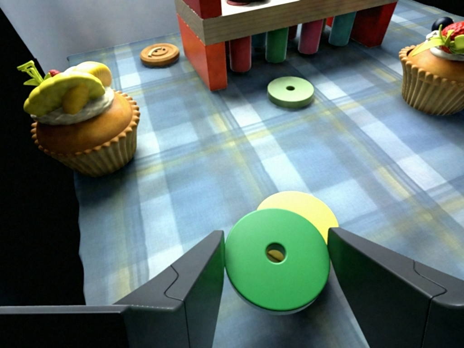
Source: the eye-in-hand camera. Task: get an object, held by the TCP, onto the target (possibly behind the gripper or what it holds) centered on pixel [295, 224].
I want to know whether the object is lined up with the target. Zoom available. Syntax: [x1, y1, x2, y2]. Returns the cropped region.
[150, 98, 400, 348]
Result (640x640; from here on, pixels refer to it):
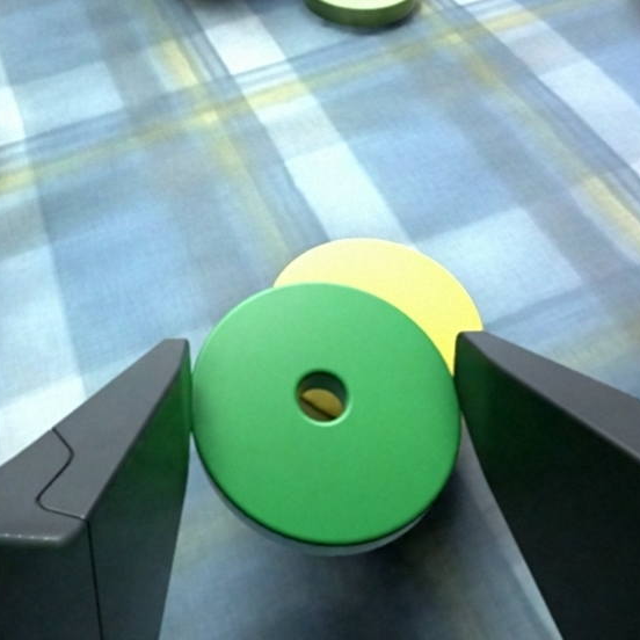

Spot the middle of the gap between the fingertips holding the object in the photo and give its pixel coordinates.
(310, 365)

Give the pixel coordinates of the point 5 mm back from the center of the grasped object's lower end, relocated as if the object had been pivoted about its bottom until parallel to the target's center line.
(321, 401)

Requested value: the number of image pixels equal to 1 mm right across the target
5.2

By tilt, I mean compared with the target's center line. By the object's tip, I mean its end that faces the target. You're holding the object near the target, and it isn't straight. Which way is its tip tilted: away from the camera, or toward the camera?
away

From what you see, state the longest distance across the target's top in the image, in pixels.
226 px

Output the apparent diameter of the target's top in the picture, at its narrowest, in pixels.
185 px

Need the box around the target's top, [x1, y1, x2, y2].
[264, 238, 486, 431]

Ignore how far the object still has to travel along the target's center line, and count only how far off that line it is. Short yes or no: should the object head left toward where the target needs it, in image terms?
No

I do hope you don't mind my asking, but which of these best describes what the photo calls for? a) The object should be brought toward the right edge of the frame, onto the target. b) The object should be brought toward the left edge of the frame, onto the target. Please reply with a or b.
a

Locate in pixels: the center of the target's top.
(372, 324)

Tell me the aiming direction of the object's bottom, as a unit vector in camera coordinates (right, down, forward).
[0.06, 0.62, 0.79]

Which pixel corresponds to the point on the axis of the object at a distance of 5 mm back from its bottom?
(321, 402)

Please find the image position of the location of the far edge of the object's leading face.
(346, 305)

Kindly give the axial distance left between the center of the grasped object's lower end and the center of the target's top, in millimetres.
8.8 mm

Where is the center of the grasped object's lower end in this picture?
(318, 413)

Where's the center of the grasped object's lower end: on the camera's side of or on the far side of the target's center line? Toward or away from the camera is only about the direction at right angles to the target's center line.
camera's side

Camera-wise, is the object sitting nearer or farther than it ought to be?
nearer

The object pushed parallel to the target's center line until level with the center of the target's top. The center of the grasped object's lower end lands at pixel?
(315, 433)
